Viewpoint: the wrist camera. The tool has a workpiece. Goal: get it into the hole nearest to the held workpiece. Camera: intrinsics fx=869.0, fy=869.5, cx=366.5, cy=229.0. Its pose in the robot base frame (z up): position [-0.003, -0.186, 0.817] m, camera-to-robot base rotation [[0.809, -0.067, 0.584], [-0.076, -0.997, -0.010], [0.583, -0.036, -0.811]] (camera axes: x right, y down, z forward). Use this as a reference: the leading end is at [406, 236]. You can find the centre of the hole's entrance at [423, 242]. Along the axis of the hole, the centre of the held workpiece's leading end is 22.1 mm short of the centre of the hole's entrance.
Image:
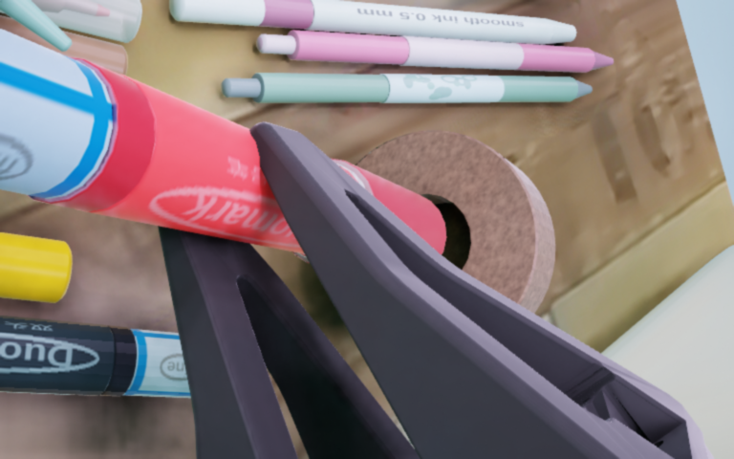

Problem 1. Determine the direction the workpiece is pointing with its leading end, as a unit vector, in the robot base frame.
[0.84, -0.15, -0.53]
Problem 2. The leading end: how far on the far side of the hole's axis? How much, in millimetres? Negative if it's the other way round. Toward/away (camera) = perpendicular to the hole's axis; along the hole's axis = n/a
-4
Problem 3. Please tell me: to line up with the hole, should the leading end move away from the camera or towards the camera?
Away
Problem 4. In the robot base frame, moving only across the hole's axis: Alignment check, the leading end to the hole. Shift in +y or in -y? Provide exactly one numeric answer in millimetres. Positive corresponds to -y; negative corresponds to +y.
-1
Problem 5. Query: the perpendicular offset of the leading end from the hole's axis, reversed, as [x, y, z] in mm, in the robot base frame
[-1.7, 1.2, -3.1]
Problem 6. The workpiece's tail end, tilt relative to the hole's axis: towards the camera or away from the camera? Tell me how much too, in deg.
Towards, 1°
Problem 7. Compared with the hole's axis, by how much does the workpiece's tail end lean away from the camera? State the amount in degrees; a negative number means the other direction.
-1
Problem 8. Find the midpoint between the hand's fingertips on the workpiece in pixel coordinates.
[225, 166]
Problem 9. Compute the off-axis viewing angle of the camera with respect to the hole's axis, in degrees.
21°
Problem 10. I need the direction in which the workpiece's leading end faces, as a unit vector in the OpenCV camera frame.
[0.38, 0.11, 0.92]
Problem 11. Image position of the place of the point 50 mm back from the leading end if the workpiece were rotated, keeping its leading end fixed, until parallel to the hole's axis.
[305, 205]
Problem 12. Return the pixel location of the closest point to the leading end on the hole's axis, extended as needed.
[391, 232]
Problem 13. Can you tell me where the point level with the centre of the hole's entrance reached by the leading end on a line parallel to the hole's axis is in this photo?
[437, 246]
